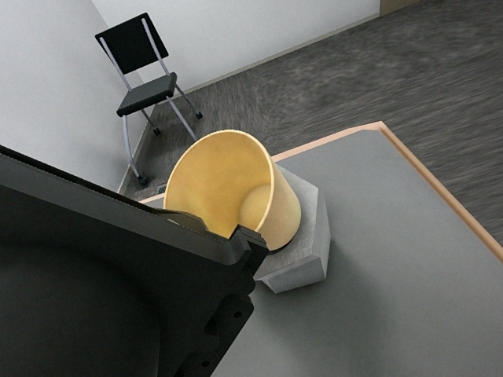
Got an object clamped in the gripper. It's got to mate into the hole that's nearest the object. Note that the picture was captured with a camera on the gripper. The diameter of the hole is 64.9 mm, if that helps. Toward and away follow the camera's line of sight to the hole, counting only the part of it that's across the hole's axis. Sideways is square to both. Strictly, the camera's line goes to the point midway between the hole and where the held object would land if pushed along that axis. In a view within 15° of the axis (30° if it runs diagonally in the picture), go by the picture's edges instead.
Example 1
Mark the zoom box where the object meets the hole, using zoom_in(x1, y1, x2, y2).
zoom_in(180, 110, 340, 270)
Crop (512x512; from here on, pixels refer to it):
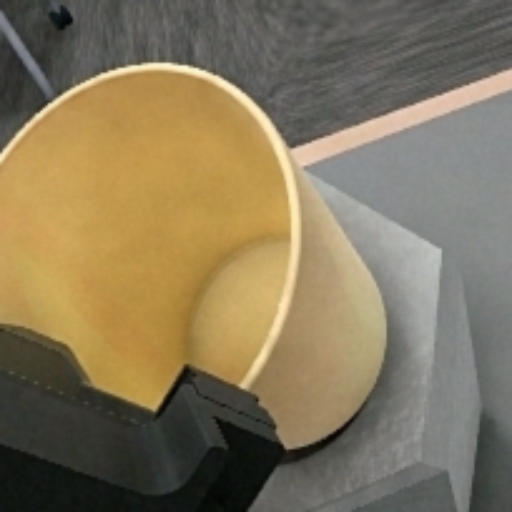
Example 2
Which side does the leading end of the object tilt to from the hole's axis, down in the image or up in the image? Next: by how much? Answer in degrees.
up, 1°
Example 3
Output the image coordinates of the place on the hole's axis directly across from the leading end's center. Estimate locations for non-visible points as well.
(260, 339)
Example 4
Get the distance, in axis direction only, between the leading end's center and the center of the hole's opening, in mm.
1.6 mm
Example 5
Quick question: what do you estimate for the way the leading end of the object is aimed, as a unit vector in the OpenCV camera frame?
[0.47, 0.28, 0.84]
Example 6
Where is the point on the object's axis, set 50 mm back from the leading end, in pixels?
(180, 292)
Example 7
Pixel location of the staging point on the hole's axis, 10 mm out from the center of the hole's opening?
(247, 333)
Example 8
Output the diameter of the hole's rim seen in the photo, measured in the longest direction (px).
246 px
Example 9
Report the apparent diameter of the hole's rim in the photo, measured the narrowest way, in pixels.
220 px
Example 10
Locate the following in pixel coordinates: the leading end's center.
(281, 336)
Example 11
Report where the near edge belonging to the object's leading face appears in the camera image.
(377, 382)
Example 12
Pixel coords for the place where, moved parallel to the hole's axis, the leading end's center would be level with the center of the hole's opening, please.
(283, 338)
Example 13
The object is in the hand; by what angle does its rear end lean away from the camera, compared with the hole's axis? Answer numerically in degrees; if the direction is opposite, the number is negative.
1
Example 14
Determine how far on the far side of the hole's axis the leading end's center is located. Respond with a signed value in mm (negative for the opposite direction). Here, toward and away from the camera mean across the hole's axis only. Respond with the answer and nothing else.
-5.1
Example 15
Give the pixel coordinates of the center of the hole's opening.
(263, 340)
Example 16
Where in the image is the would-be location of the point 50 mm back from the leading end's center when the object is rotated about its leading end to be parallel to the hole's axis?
(186, 289)
